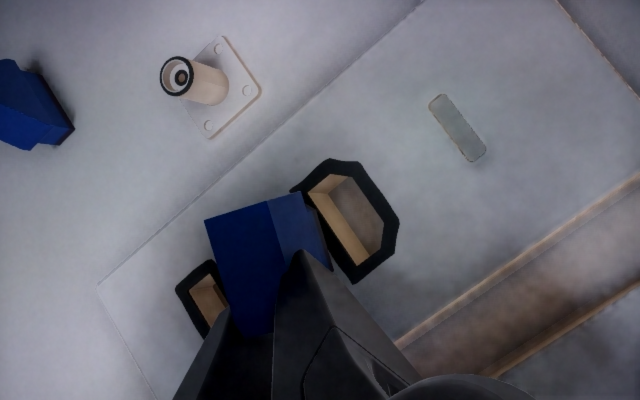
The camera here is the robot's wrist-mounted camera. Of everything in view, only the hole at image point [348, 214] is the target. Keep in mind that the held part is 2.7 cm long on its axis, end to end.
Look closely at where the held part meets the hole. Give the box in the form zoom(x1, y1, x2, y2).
zoom(180, 60, 460, 340)
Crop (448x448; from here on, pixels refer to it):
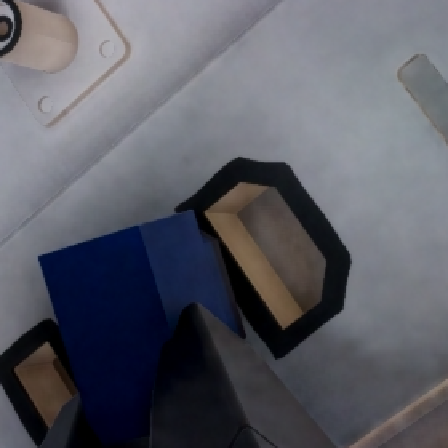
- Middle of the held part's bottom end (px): [203, 296]
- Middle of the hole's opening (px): [270, 247]
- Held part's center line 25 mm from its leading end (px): [122, 335]
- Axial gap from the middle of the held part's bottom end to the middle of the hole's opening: 3.5 mm
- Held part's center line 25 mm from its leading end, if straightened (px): [105, 307]
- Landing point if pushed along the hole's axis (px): [214, 295]

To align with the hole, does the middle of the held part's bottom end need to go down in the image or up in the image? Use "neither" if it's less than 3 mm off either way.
Up

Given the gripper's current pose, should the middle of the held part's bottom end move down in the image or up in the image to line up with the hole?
Up

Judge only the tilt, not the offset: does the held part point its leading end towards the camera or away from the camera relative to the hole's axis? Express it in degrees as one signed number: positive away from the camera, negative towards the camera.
4

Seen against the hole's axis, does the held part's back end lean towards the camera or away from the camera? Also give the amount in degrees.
Towards, 4°

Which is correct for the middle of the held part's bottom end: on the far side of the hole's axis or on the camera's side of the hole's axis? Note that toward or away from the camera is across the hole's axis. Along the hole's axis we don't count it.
Far side

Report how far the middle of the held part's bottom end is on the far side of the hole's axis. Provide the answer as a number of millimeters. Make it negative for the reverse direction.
8.0

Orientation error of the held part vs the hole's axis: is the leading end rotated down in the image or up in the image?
Up

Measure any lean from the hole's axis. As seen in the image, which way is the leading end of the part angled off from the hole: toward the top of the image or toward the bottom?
top
